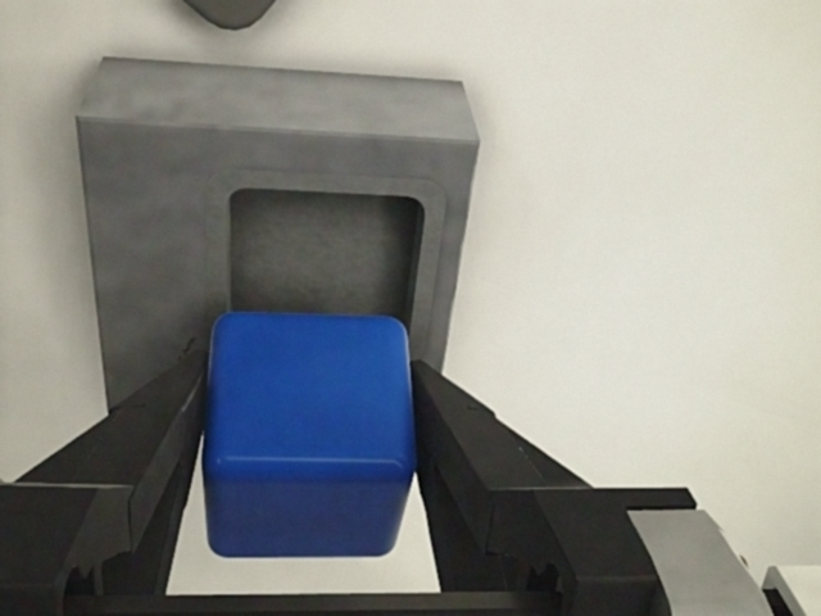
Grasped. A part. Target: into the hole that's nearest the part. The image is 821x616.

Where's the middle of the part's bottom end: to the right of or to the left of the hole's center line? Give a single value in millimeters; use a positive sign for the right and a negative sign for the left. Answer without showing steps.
-3

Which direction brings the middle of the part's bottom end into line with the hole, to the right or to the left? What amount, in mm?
Right, 3 mm

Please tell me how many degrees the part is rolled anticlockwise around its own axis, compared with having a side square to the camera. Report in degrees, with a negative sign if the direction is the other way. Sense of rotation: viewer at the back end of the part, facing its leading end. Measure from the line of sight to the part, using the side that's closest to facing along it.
-3

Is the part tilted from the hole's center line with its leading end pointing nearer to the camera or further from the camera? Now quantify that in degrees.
Nearer, 14 deg

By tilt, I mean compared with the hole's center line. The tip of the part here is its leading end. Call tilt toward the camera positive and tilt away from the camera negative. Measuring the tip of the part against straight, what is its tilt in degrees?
+14°

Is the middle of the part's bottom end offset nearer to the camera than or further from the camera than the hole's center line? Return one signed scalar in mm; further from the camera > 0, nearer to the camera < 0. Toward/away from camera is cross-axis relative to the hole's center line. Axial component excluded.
20

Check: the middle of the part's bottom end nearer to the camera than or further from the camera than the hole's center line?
Further
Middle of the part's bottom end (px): (307, 362)
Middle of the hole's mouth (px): (322, 274)
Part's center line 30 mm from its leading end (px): (306, 479)
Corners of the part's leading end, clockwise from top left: (218, 305), (402, 311), (382, 410), (222, 407)
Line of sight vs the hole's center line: 34 deg
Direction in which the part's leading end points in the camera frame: [-0.07, -0.78, 0.63]
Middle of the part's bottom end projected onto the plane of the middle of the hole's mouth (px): (307, 346)
